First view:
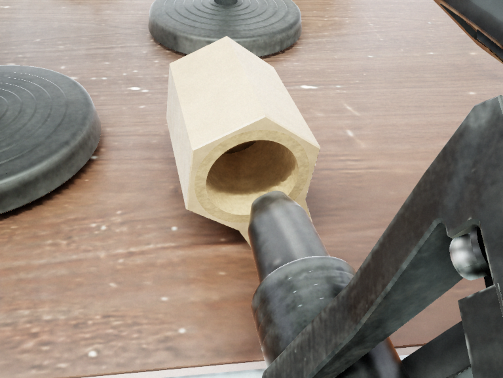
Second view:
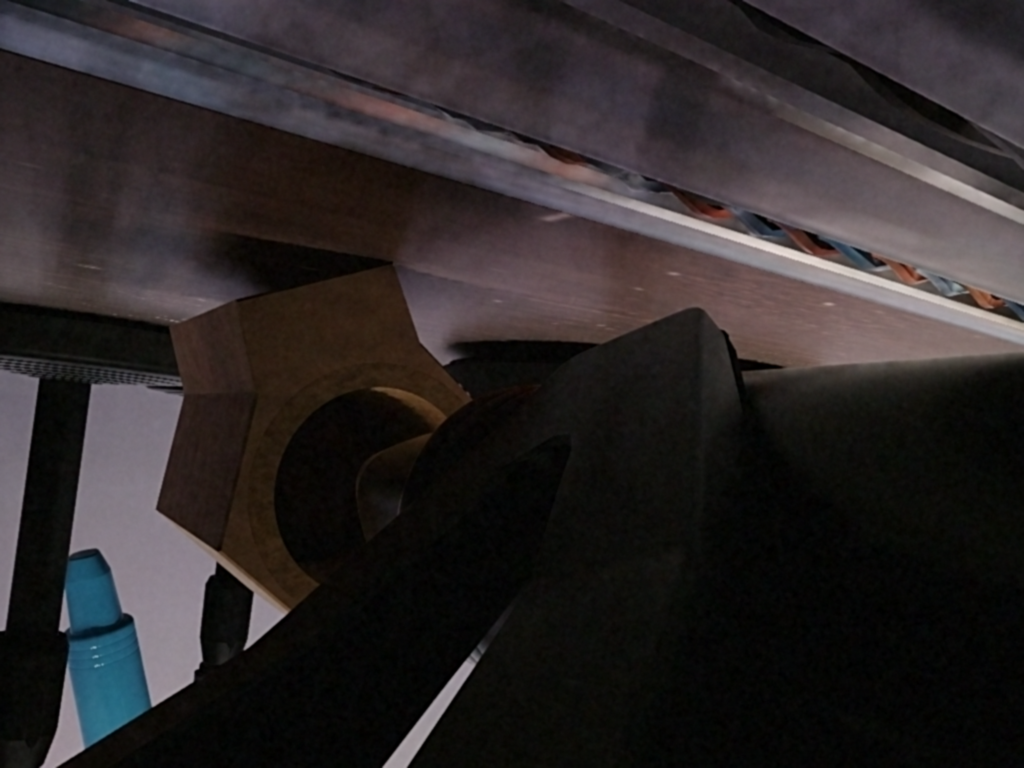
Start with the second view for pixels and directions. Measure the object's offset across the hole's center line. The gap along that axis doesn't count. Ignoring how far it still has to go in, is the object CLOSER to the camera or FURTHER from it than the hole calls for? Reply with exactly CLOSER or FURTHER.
CLOSER
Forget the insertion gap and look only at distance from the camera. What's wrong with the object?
Too close to the camera.
